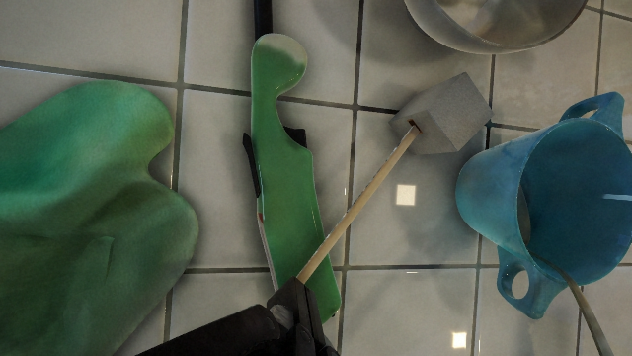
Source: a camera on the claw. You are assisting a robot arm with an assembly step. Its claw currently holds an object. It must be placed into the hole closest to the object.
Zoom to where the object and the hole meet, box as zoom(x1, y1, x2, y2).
zoom(350, 100, 450, 200)
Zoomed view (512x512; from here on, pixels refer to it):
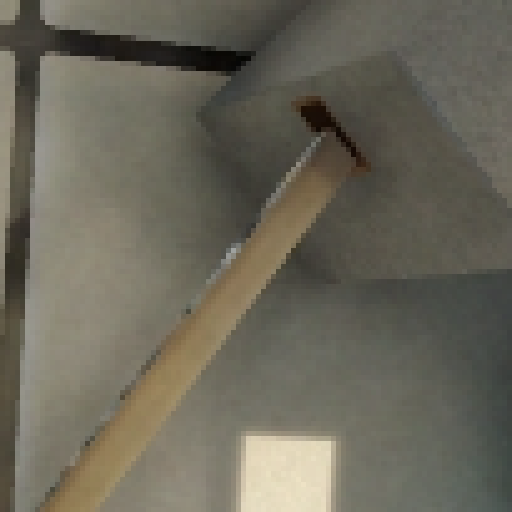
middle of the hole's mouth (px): (332, 136)
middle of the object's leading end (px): (340, 145)
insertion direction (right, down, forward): [0.72, -0.67, 0.16]
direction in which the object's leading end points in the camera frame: [0.62, -0.75, 0.21]
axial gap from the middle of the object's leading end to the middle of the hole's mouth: 1 mm
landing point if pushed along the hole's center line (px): (346, 139)
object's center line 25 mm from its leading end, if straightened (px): (203, 279)

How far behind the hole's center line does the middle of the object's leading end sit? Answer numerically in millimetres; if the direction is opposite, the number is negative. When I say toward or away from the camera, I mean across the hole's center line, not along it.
-2

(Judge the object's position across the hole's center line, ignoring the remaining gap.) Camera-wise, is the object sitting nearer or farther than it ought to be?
nearer

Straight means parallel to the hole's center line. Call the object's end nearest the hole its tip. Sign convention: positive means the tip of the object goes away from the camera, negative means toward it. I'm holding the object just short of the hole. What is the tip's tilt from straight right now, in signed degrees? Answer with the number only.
2

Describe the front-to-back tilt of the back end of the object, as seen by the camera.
Leaning toward the camera

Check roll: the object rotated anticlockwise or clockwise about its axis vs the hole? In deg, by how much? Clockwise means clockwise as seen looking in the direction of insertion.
Hard to tell from this view: probably between 27 degrees clockwise and 17 degrees anticlockwise. I'd look again from closer, or from another side.
